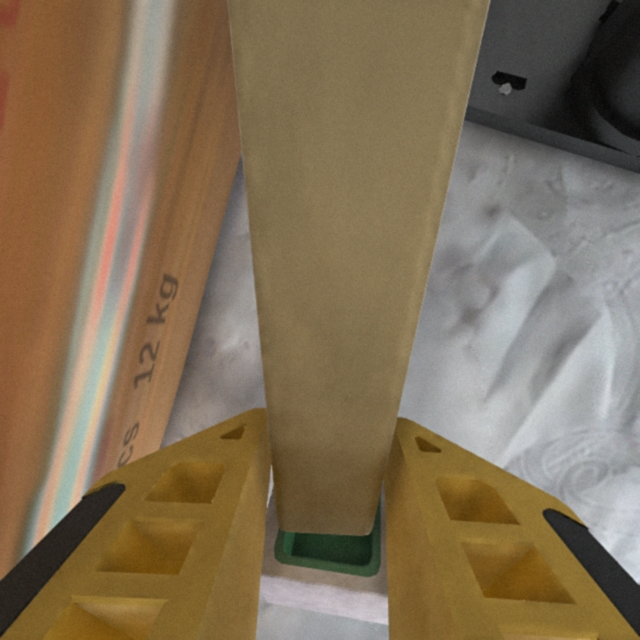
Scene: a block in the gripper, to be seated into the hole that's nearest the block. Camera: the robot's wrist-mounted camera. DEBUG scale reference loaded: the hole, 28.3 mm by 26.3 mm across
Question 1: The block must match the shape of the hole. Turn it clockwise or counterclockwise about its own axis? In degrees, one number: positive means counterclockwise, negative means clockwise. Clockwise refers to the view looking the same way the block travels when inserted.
-7.2

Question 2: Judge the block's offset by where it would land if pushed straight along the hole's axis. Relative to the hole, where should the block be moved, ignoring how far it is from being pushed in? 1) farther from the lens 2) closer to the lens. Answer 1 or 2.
1

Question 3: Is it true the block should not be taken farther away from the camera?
No

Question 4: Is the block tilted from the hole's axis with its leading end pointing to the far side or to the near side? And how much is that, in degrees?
near side, 1.5 degrees

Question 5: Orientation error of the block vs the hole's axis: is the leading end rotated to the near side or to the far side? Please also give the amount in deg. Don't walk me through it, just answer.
near side, 1.5 degrees

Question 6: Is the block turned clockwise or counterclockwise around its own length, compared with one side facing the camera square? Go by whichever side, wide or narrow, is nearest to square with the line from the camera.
counterclockwise

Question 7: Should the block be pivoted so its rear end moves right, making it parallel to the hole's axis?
no

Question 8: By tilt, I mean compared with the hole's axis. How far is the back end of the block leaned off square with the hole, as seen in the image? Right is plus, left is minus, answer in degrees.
7.9°
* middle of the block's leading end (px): [325, 493]
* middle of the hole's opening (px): [330, 514]
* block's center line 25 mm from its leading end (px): [328, 439]
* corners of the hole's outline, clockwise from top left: [298, 472], [373, 480], [371, 567], [280, 554]
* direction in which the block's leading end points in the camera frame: [-0.02, 0.85, 0.52]

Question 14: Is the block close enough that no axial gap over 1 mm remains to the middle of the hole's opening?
no
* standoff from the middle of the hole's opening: 18.6 mm
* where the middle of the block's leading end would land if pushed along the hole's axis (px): [330, 521]
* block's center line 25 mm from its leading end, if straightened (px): [315, 443]
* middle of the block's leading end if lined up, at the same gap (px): [325, 485]
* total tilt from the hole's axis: 8.0 degrees
